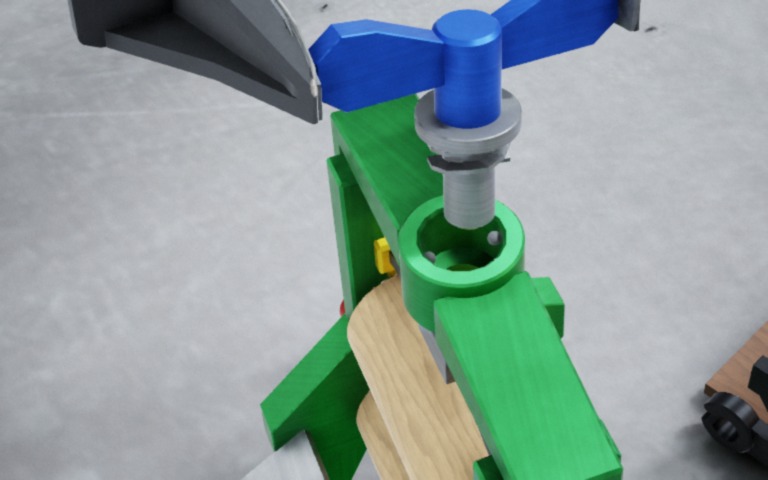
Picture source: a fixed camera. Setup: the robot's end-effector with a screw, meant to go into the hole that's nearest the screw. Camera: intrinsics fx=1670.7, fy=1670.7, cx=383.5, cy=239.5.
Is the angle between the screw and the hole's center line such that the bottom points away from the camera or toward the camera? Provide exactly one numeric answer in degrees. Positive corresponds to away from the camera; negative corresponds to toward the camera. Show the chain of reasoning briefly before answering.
Bottom at [469, 217]
50 mm back along its center line: [466, 34]
If it were straight, that would be at [464, 60]
The difference has a component of 28.8 px away from the camera
At about 3.15 px/mm, that's 28.8 / 3.15 = 9.1 mm
Its upper end leans asin(9.1 / 50) = 10° that way, so its bottom points toward the camera
So: -10
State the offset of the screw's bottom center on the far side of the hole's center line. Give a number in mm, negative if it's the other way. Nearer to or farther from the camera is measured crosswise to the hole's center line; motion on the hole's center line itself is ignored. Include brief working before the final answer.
Bottom at [469, 217], hole at [461, 237]
Gap along the axis ≈ 4.9 mm
Pushed straight in, it lands at [470, 231]
Its miss has a component of 5.5 px away from the camera
Scale that way ≈ 3.16 px/mm
Offset = 5.5 / 3.16 = 1.7 mm
So: 1.7
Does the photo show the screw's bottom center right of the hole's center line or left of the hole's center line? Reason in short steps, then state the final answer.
Bottom at [469, 217], hole at [461, 237]
Gap along the axis ≈ 4.9 mm
Pushed straight in, it lands at [470, 231]
Its miss has a component of 8.5 px right
Scale that way ≈ 4.23 px/mm
Offset = 8.5 / 4.23 = 2.0 mm
So: Right
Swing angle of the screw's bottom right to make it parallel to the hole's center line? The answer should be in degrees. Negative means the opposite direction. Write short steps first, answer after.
Bottom at [469, 217]
50 mm back along its center line: [466, 34]
If it were straight, that would be at [464, 60]
The difference has a component of 3.5 px right
At about 4.67 px/mm, that's 3.5 / 4.67 = 0.7 mm
Its upper end leans asin(0.7 / 50) = 1° that way, so its bottom points left
So: 1
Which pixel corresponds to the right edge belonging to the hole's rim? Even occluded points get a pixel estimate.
[504, 235]
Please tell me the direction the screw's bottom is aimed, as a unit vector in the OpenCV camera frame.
[0.04, 0.79, 0.62]
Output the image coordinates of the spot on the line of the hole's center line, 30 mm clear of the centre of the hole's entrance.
[458, 148]
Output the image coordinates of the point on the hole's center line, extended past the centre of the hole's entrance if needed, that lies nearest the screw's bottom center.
[461, 223]
